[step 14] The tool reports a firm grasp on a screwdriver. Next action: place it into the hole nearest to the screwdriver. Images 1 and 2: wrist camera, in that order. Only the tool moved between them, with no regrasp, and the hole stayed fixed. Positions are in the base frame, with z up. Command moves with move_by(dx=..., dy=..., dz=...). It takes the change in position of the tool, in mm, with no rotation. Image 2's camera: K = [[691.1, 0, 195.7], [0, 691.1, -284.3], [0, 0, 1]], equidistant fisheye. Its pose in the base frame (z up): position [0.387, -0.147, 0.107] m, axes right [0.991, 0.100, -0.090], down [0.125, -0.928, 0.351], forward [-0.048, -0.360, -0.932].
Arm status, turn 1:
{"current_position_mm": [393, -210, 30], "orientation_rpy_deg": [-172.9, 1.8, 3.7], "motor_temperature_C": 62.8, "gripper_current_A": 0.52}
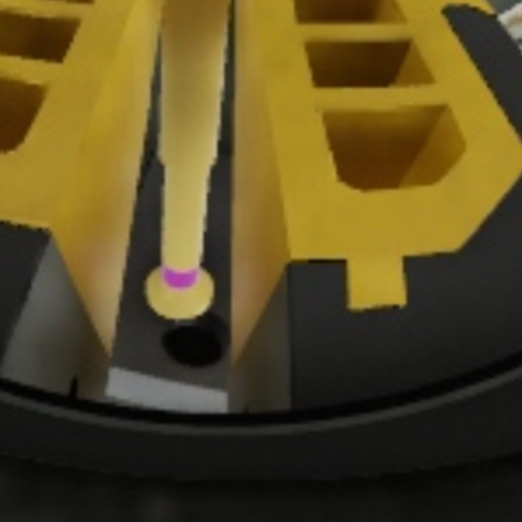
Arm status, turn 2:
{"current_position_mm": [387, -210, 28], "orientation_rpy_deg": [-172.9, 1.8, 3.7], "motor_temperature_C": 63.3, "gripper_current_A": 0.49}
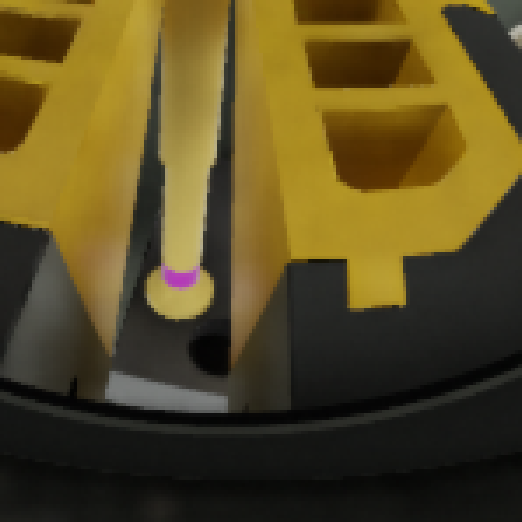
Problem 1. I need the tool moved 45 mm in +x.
move_by(dx=45, dy=0, dz=0)
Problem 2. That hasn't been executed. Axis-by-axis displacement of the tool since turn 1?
[-6, 0, -2]
